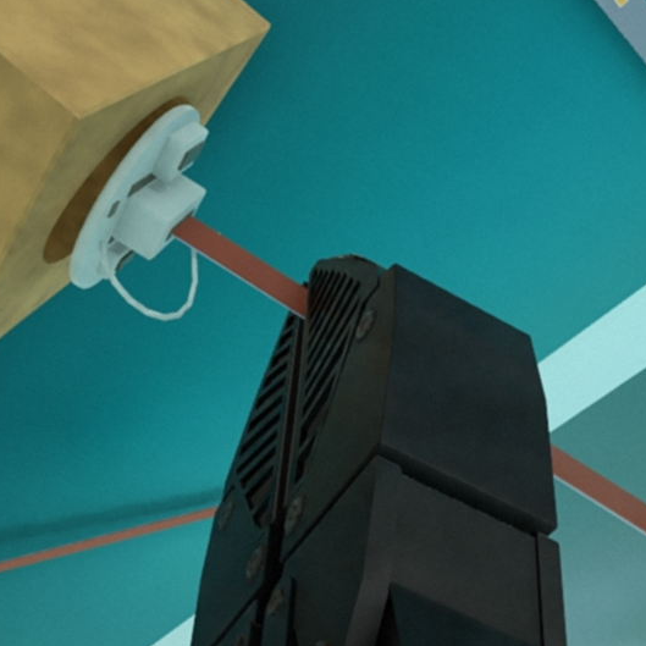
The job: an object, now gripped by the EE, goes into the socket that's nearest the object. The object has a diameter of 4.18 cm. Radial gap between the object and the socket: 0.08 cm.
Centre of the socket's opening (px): [119, 180]
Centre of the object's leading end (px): [132, 194]
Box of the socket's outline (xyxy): [43, 95, 188, 263]
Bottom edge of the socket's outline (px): [48, 263]
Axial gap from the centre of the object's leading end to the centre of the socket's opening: 4.1 mm
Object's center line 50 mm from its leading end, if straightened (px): [324, 351]
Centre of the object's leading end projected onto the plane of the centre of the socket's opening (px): [116, 180]
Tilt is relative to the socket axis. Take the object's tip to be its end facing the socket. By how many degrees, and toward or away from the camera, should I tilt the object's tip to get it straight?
3 degrees, toward the camera.
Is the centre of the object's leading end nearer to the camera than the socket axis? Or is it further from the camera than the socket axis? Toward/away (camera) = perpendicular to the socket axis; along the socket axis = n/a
Nearer
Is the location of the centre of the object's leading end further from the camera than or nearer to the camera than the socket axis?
Nearer
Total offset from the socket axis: 2.3 mm
